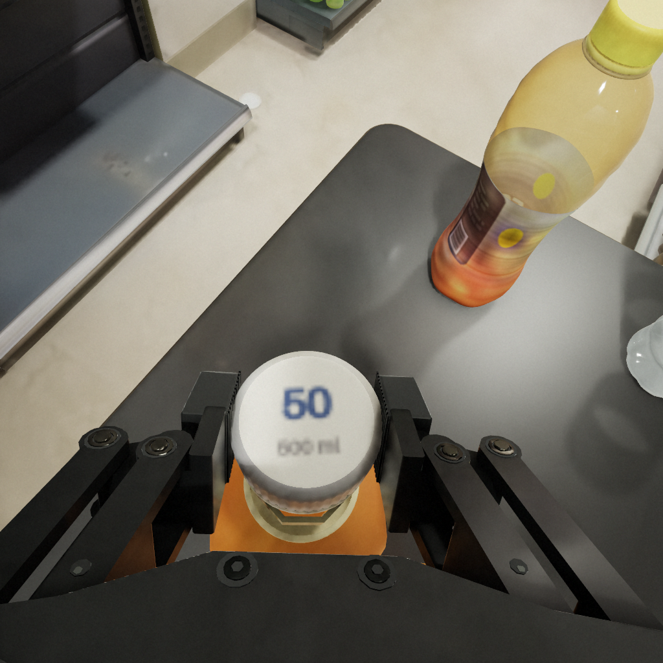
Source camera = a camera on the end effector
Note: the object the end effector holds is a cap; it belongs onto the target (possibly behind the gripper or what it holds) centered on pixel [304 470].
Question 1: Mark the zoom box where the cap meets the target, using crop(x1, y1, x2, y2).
crop(170, 350, 390, 570)
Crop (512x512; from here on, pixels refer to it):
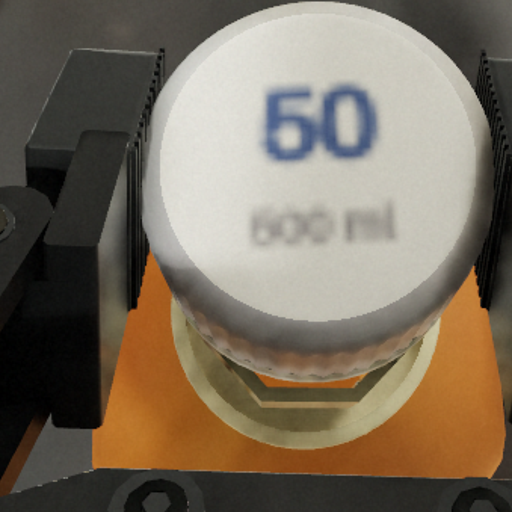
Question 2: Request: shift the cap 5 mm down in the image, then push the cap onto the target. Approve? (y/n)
No. Swing the cap's top 3° down in the image, pivoting on its bottom. Then make that move, and push it straight on.
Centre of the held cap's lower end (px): [315, 217]
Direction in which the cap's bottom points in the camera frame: [-0.07, 0.46, 0.88]
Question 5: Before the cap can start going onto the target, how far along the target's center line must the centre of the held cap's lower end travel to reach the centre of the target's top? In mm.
Can't tell exactly from nearly end-on: roughly 0 to 13 mm. A look from the side would settle it.
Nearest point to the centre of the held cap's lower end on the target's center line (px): [317, 267]
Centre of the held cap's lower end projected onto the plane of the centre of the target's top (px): [312, 232]
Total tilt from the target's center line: 3°
